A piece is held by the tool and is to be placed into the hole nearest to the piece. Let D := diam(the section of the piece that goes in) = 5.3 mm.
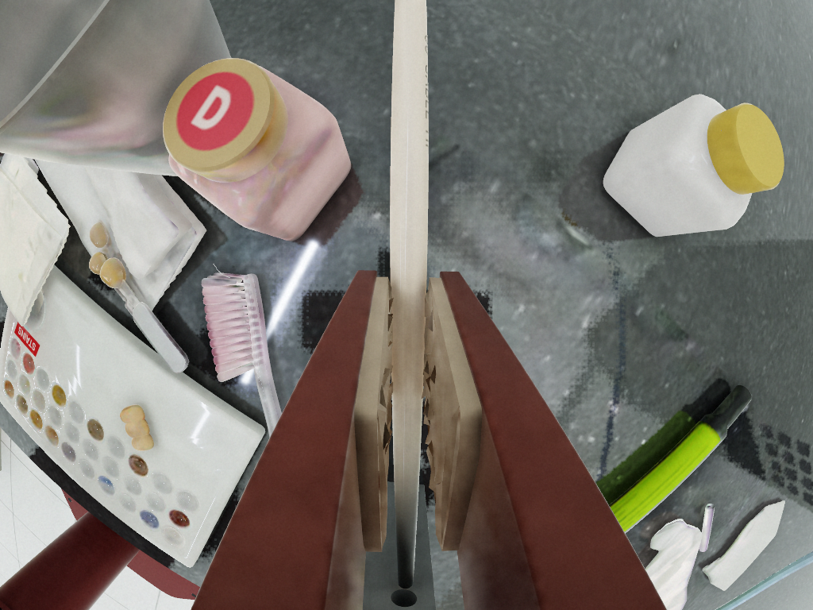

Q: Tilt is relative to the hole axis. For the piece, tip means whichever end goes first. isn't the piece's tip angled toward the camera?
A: no
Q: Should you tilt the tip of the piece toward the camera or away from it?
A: toward
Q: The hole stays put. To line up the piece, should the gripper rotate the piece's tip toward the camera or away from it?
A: Rotate the tip 9° toward the camera.
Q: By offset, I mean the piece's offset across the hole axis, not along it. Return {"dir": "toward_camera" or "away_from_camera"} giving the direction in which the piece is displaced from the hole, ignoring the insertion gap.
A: {"dir": "away_from_camera"}
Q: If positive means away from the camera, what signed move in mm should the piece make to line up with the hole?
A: -4.7 mm
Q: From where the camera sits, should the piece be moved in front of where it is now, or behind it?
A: in front
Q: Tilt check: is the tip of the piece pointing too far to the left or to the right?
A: right
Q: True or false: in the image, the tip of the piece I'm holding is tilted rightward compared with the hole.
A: True
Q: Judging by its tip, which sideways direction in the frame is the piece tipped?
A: Right
